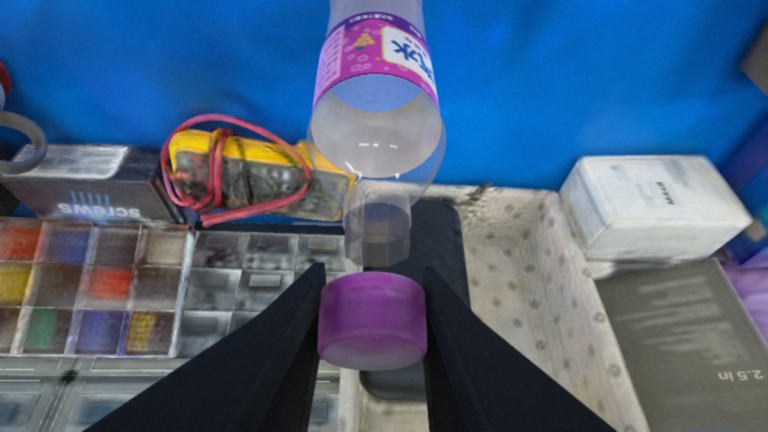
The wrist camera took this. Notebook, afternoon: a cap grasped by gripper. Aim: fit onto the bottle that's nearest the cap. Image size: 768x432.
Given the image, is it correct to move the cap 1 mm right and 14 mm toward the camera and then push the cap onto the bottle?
Not yet. That move goes the wrong way. Shift the cap 1 mm right and 14 mm away from the camera. Then slide it straight on.
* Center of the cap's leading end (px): [372, 296]
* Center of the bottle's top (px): [377, 251]
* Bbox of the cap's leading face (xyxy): [320, 270, 424, 317]
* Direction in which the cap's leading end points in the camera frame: [-0.01, -0.79, 0.61]
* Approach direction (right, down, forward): [-0.02, -0.80, 0.60]
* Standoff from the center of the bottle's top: 24 mm
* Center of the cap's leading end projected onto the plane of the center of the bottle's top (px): [372, 228]
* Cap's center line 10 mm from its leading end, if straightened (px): [372, 330]
